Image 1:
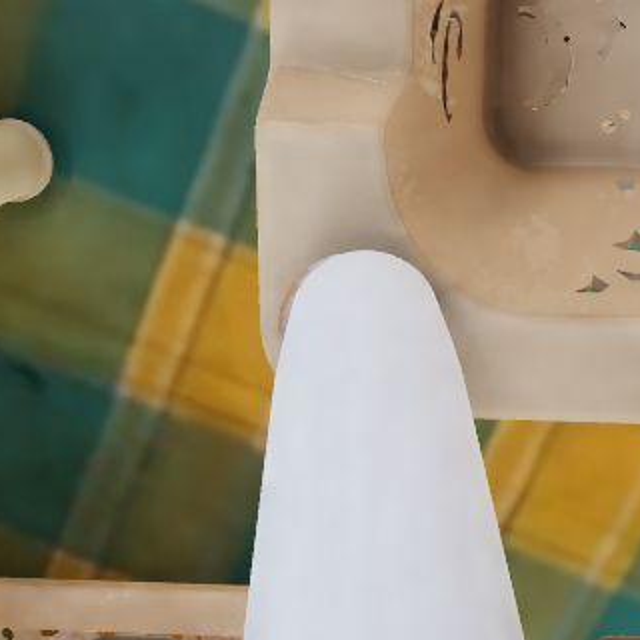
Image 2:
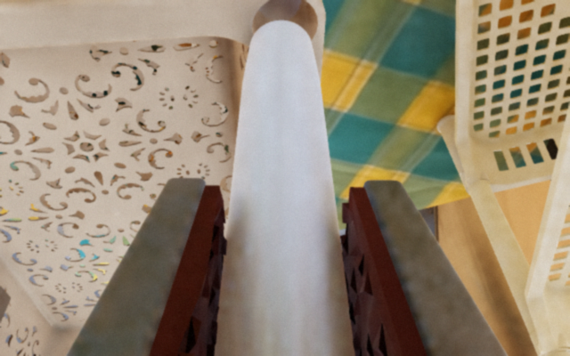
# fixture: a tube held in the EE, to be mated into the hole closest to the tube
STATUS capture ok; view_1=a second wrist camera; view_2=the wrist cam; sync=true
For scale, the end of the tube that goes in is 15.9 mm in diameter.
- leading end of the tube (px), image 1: (365, 321)
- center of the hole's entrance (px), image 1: (354, 329)
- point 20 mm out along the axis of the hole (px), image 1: (332, 379)
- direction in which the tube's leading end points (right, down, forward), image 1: [0.00, -0.46, 0.89]
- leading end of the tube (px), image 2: (281, 49)
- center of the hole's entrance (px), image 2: (285, 26)
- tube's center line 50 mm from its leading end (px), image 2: (282, 190)
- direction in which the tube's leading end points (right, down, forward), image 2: [-0.01, -0.67, 0.74]
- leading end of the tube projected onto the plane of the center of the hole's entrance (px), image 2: (278, 34)
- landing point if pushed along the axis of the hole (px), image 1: (370, 308)
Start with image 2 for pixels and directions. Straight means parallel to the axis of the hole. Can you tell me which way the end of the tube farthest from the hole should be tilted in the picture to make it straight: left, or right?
Right
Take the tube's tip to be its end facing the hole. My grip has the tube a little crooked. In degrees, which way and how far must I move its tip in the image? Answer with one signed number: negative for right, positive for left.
5°
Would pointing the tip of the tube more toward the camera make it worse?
No
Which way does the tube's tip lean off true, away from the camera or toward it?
Away
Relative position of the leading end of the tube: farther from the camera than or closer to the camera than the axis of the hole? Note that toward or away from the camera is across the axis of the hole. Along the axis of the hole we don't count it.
farther
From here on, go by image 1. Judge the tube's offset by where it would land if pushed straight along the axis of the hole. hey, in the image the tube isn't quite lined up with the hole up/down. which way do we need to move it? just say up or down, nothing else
down
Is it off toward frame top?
Yes
